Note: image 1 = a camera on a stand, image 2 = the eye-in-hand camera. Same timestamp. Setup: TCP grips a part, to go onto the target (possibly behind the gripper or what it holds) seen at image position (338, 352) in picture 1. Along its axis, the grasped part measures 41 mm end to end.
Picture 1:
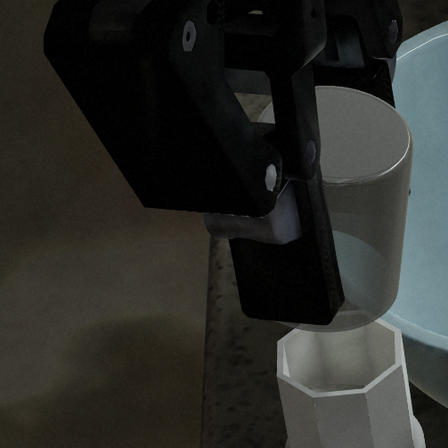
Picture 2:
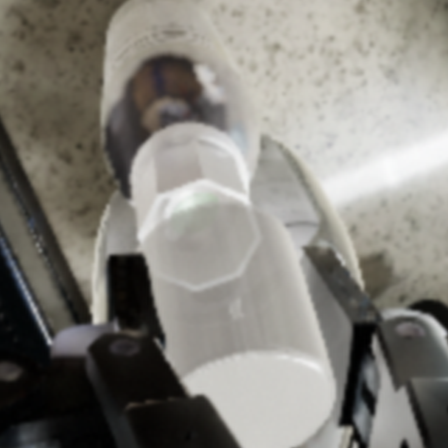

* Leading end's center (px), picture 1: (317, 277)
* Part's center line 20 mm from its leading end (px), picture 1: (326, 207)
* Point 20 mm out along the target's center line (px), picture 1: (327, 285)
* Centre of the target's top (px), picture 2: (200, 236)
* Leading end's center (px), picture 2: (213, 268)
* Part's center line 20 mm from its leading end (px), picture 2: (229, 333)
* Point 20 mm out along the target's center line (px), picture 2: (207, 277)
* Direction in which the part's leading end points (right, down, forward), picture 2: [0.00, -0.52, 0.85]
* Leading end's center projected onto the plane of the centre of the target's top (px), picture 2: (205, 226)
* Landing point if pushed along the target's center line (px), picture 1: (329, 347)
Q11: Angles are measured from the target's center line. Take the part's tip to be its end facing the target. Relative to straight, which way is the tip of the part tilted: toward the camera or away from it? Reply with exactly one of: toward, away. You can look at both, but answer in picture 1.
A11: away
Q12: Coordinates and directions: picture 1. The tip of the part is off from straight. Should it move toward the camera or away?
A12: toward
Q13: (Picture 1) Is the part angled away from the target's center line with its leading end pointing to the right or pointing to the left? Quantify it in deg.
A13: 12° left
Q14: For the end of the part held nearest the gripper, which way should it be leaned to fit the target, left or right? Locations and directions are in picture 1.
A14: left
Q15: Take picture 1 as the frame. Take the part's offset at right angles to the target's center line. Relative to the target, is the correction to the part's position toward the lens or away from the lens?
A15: Toward the lens
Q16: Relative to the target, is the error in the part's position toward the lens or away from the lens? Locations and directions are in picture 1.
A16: Away from the lens
